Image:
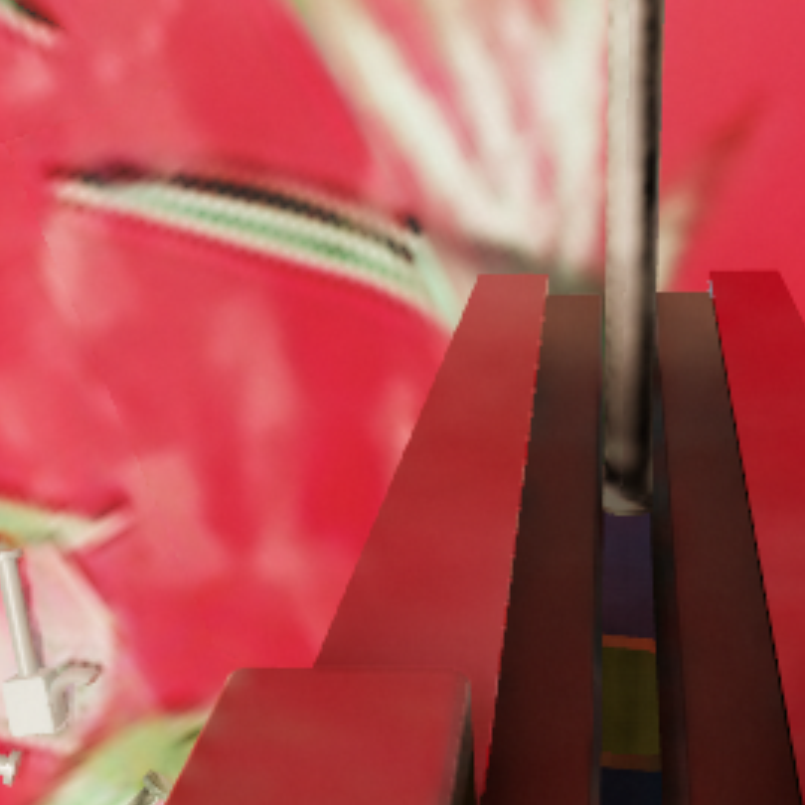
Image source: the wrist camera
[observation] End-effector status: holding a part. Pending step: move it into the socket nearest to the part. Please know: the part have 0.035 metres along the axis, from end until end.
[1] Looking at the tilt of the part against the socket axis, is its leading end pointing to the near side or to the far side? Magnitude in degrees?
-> Far side, 7 degrees
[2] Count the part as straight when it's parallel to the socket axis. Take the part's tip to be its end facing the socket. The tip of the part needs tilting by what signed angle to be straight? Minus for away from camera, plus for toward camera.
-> +7°
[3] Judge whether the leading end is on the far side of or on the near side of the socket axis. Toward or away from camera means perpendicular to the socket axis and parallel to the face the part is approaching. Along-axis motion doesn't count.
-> Far side
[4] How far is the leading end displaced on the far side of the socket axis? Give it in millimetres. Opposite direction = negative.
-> 8.2
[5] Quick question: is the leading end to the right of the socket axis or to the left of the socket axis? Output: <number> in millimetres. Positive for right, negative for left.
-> -0.8
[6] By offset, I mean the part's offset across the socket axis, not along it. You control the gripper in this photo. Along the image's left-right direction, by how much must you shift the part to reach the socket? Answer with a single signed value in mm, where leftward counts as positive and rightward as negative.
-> -0.8 mm
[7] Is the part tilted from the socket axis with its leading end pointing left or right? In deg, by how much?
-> Right, 4 degrees
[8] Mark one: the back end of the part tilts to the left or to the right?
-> left
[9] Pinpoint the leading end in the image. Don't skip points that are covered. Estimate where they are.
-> (627, 496)
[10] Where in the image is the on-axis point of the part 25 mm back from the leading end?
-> (635, 42)
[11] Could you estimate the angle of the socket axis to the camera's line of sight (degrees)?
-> 57 degrees
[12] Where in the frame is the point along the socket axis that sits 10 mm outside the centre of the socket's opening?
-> (639, 530)
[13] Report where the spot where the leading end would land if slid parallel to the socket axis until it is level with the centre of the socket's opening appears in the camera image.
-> (614, 617)
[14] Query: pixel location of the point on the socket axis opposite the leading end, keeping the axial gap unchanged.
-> (635, 567)
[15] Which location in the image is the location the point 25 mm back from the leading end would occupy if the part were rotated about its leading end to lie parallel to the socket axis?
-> (677, 30)
